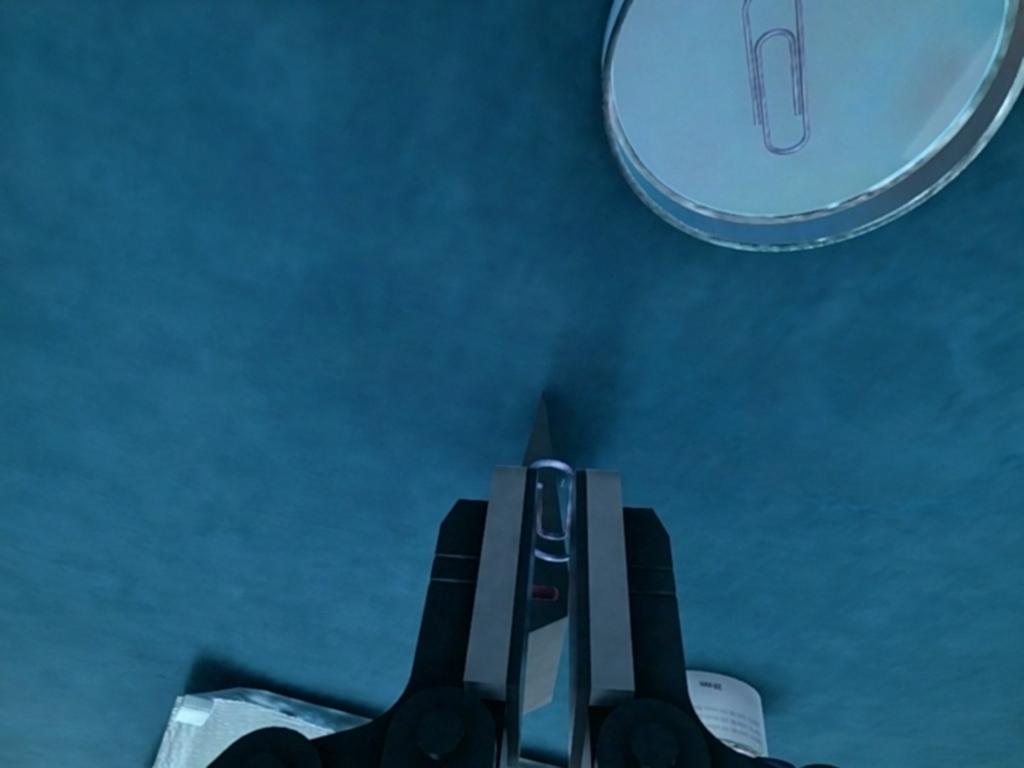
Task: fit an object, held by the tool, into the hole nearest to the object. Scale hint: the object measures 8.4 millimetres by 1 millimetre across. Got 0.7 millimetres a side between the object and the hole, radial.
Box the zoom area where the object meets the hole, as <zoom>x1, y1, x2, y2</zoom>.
<zoom>440, 450, 610, 620</zoom>
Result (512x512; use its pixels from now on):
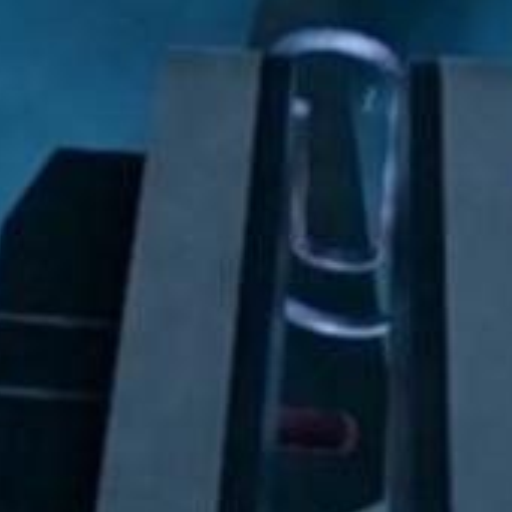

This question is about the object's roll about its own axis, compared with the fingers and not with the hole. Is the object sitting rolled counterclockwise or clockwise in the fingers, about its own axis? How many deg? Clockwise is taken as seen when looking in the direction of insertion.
7° clockwise

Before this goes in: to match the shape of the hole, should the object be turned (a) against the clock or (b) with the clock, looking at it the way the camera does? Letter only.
a

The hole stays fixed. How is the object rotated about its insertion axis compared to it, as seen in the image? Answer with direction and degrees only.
clockwise 7 degrees

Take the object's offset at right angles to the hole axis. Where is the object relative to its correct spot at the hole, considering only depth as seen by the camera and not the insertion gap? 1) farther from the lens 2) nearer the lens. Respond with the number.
1

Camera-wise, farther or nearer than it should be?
Farther

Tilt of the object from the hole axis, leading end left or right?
Right

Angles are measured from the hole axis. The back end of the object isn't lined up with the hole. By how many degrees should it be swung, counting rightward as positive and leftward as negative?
+3°

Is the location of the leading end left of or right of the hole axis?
Right
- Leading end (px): [335, 329]
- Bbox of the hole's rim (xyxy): [188, 401, 347, 451]
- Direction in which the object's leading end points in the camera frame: [0.01, 0.68, 0.73]
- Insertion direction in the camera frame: [-0.04, 0.68, 0.73]
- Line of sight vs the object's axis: 30°
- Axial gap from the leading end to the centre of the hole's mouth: 11.1 mm
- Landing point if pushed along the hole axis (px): [321, 420]
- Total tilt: 3°
